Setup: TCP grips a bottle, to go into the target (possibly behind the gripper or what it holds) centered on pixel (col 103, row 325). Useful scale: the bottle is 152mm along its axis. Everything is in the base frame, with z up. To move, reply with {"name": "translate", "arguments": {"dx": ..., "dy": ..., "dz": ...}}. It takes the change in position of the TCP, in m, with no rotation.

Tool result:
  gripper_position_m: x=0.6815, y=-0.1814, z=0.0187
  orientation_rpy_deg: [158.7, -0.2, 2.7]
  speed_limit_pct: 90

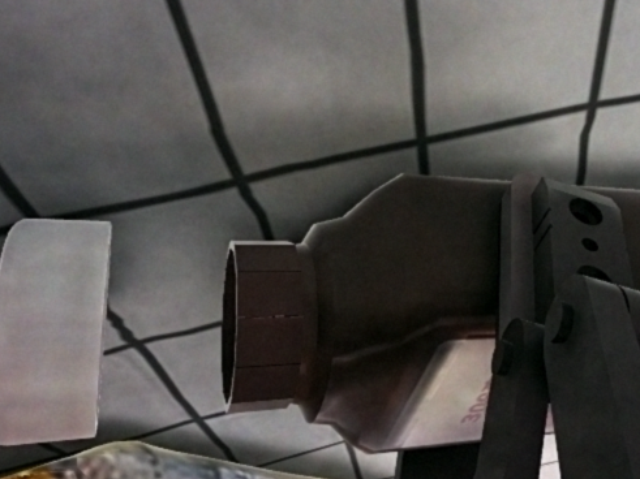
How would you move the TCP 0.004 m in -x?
{"name": "translate", "arguments": {"dx": -0.0040, "dy": 0.0000, "dz": 0.0000}}

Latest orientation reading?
[158.7, -0.2, 2.7]
